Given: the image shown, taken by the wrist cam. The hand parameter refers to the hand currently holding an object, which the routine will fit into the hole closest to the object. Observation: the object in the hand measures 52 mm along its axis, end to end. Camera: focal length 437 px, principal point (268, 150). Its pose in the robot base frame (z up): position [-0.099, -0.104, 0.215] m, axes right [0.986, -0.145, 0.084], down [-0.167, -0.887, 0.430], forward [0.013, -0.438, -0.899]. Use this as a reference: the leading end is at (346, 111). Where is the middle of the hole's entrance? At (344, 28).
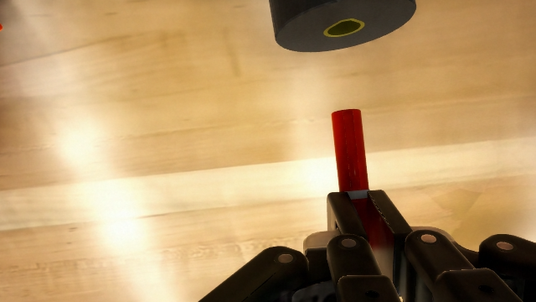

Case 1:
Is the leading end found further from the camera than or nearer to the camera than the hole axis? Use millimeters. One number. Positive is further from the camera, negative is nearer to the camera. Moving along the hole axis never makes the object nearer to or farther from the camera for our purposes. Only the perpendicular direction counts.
0.2
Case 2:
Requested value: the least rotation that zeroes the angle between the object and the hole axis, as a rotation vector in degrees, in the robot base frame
[0, 2, 3]
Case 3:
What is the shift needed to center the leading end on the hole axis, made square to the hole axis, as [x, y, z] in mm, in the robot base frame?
[4.8, 0.6, 1.1]
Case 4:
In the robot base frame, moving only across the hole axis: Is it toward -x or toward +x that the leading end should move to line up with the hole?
+x
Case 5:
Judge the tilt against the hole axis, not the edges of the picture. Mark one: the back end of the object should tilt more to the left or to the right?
right
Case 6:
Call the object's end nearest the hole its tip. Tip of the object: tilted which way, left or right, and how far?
4.0° to the right
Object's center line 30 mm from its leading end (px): (354, 189)
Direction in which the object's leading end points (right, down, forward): [-0.09, -0.99, 0.09]
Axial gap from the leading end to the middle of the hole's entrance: 32.2 mm
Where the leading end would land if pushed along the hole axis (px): (331, 31)
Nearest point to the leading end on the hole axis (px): (358, 108)
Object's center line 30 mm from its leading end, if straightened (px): (359, 189)
